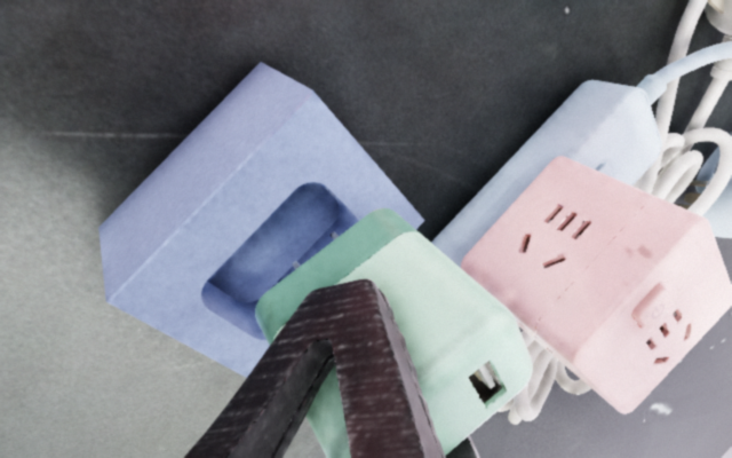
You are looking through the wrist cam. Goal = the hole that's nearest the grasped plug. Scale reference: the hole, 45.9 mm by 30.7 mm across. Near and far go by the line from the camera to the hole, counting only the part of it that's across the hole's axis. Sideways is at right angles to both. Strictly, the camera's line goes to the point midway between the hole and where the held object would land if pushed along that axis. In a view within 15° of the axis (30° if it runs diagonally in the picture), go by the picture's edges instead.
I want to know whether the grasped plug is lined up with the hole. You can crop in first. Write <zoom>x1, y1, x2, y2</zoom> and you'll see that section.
<zoom>40, 0, 490, 450</zoom>
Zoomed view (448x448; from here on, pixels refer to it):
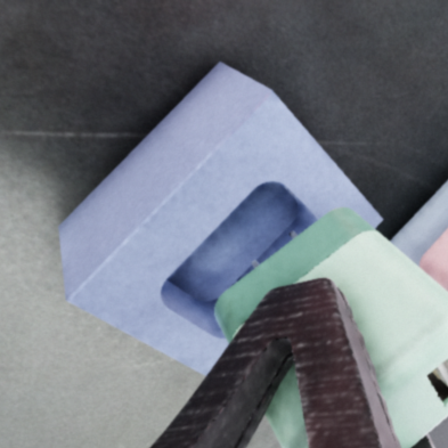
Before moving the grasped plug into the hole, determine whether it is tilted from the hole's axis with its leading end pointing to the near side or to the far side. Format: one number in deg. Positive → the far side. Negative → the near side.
-3.6
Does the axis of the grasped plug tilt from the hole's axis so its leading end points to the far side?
No
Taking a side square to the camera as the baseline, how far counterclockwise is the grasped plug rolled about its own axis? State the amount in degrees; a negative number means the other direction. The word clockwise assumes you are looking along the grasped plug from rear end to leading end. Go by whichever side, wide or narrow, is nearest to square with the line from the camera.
-0.9
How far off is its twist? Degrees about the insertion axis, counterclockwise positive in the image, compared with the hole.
-9.9
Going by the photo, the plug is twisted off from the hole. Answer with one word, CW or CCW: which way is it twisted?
CW
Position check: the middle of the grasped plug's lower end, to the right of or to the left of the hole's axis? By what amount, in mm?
Right, 8.0 mm
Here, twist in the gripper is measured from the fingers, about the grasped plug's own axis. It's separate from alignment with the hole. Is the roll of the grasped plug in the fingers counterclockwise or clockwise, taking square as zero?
Clockwise
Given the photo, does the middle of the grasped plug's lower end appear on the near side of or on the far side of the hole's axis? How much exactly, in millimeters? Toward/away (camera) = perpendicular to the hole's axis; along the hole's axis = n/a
Near side, 2.5 mm
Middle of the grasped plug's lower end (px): [274, 250]
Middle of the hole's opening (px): [248, 263]
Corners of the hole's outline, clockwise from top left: [271, 171], [334, 235], [228, 345], [149, 296]
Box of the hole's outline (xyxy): [149, 171, 334, 345]
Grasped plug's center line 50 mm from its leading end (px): [374, 375]
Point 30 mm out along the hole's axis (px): [291, 323]
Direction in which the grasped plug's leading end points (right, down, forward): [-0.47, -0.47, 0.75]
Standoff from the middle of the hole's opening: 6.0 mm
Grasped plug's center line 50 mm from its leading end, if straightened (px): [371, 365]
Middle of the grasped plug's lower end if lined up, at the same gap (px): [255, 274]
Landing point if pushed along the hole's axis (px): [266, 240]
